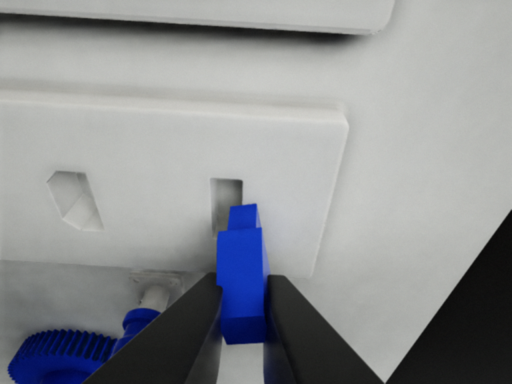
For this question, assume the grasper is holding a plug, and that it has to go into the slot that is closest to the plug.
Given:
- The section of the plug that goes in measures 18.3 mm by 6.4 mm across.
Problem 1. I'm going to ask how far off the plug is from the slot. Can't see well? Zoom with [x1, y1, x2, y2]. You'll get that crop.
[80, 134, 330, 384]
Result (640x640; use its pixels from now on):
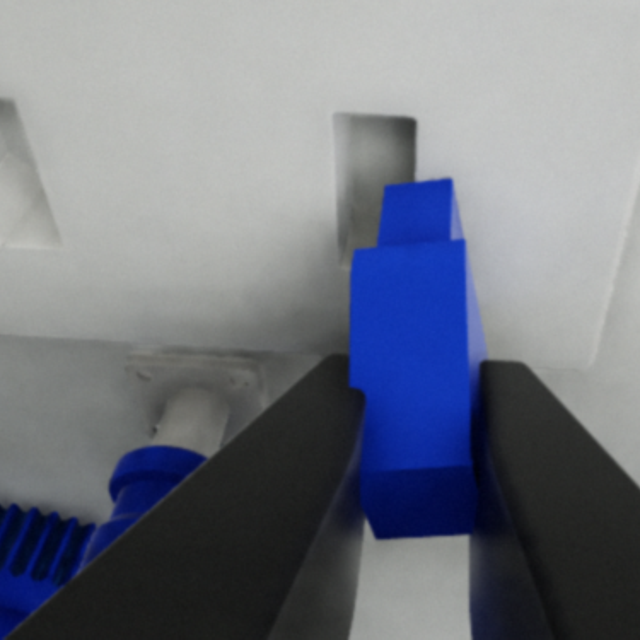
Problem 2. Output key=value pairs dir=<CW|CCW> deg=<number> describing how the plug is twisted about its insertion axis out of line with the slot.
dir=CCW deg=11.7
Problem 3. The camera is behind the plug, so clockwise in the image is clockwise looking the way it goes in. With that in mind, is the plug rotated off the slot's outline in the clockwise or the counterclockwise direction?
It's rotated off in the counterclockwise direction.
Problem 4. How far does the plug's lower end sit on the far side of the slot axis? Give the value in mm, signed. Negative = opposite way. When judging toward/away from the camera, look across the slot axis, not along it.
5
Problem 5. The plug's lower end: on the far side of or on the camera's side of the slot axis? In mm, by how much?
far side, 5 mm
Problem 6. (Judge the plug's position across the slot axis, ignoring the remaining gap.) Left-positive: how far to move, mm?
6 mm
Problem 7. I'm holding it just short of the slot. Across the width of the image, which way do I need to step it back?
To the left.
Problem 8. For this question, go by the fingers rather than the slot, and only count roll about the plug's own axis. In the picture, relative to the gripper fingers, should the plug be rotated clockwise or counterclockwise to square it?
It should be rotated clockwise.
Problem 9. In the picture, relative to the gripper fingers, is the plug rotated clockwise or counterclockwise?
It's rotated counterclockwise.
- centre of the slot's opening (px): [374, 199]
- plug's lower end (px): [434, 251]
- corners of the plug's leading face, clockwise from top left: [384, 185], [452, 178], [478, 309], [418, 314]
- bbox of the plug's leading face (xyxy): [384, 178, 478, 314]
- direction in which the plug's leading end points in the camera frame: [0.02, -0.61, 0.80]
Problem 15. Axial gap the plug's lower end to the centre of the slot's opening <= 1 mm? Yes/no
yes
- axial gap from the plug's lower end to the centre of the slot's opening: 0 mm
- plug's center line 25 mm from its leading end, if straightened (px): [416, 488]
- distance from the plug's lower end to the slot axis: 8 mm
